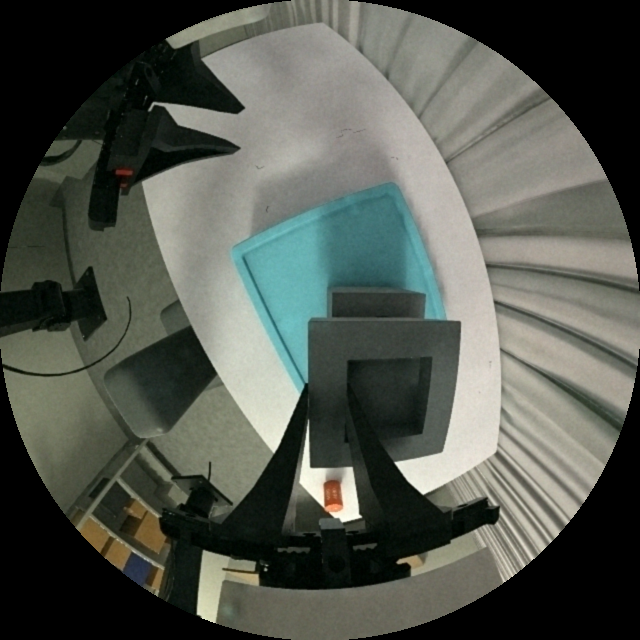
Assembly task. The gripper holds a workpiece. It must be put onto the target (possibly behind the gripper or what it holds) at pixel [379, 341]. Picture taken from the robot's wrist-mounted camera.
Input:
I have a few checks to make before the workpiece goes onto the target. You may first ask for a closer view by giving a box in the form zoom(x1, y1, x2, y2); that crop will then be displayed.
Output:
zoom(250, 260, 470, 480)
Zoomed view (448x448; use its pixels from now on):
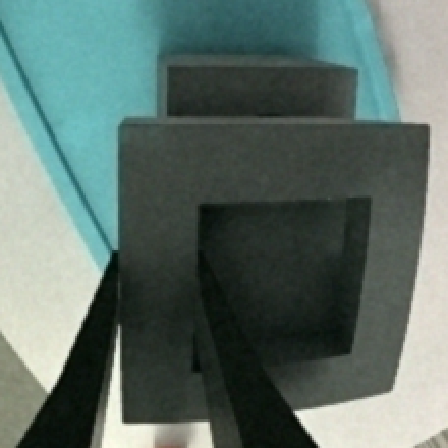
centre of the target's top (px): (264, 165)
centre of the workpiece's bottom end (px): (226, 219)
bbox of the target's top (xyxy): [164, 65, 359, 258]
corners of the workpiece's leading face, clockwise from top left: (123, 116), (324, 117), (311, 303), (124, 313)
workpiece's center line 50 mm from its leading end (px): (256, 255)
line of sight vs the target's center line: 24.5°
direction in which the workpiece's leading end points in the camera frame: [-0.02, -0.03, 1.00]
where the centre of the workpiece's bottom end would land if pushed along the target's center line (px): (221, 209)
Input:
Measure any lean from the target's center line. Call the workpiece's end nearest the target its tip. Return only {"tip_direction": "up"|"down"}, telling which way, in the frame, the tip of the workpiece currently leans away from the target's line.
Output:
{"tip_direction": "down"}
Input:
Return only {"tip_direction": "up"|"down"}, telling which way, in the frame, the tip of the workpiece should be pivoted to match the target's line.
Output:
{"tip_direction": "up"}
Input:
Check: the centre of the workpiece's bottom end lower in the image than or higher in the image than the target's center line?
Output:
lower
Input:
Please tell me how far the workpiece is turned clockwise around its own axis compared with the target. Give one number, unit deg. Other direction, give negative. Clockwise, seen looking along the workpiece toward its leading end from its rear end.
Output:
0.8
